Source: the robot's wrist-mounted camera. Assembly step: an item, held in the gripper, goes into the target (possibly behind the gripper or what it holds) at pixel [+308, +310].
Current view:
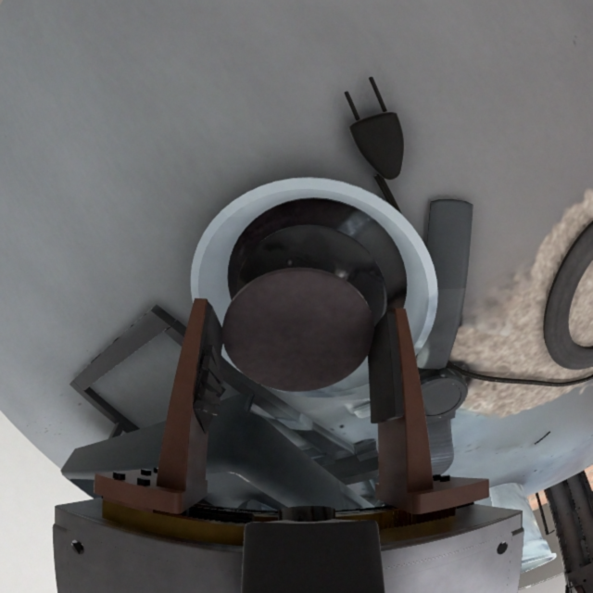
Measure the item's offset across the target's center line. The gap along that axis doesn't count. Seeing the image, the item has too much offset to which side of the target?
The left

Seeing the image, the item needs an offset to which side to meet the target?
The right

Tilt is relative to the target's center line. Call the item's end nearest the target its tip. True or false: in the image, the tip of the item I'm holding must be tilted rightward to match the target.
True

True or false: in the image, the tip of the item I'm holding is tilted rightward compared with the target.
False
